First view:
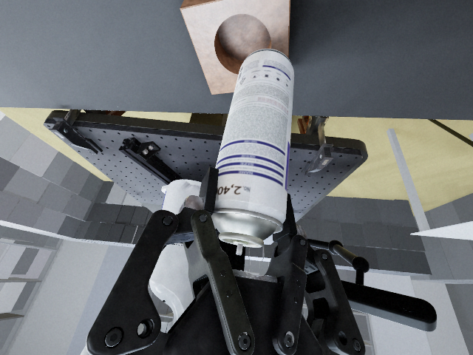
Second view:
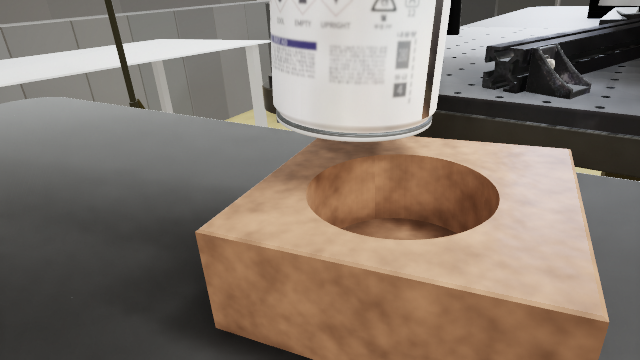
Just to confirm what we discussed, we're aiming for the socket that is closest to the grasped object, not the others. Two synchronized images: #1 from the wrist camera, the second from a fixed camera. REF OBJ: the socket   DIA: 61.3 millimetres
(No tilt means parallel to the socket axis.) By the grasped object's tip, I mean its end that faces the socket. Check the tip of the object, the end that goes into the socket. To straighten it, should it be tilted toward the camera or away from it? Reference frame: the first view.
Away from it

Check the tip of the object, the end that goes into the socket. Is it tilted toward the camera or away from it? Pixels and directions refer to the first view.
Toward the camera

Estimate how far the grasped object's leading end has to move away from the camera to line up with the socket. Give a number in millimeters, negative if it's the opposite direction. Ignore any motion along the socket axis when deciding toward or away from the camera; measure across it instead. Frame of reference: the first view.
-17.7

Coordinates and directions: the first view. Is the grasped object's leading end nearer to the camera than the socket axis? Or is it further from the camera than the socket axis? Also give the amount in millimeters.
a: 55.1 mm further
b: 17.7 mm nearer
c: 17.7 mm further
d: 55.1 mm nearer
c

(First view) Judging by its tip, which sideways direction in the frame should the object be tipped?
Left

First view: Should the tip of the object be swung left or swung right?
It should be swung left.
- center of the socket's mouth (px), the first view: (242, 48)
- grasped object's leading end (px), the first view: (266, 75)
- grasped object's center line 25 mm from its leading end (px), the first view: (263, 90)
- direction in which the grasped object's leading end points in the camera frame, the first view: [0.17, -0.89, 0.43]
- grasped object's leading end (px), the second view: (353, 116)
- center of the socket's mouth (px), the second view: (398, 188)
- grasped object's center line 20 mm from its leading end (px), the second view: (355, 62)
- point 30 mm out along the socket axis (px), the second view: (400, 98)
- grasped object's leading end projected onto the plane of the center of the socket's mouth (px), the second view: (354, 155)
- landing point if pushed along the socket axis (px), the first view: (266, 66)

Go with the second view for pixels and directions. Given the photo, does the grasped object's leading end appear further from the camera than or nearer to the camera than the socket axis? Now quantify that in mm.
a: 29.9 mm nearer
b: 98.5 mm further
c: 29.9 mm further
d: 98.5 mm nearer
c

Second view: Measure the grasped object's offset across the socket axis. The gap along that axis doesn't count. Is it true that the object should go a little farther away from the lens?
No
